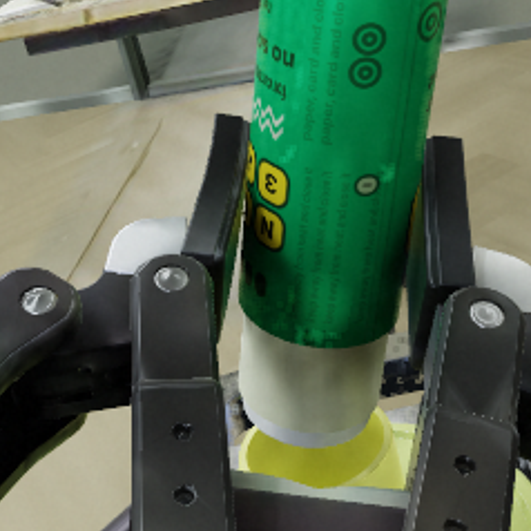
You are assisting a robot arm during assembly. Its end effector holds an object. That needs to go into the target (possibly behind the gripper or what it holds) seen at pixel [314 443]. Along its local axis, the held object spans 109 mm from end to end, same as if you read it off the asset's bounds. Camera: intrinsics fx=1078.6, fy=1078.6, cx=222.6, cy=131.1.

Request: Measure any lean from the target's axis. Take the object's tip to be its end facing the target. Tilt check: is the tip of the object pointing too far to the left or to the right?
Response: left
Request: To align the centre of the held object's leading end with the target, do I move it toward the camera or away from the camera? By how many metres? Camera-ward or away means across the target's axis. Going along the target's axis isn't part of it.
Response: Toward, 0.0004 m
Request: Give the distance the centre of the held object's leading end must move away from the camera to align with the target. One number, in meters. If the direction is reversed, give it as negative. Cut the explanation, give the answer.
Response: -0.0004
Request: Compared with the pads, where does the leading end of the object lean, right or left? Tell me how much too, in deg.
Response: 0 degrees
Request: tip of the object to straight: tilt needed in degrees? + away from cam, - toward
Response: -6°
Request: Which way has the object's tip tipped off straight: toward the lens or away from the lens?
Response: Away from the lens, by 6°.
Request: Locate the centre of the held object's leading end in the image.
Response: [306, 405]
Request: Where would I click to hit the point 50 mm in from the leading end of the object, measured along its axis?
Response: [332, 178]
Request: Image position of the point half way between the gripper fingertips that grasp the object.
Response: [331, 168]
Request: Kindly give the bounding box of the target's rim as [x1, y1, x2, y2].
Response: [246, 398, 384, 493]
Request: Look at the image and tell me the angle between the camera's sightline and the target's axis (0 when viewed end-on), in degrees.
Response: 52 degrees
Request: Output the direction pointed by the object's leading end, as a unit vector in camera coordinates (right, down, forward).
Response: [-0.06, 0.90, 0.43]
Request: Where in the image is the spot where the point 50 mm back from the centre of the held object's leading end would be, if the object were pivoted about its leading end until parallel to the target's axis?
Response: [241, 178]
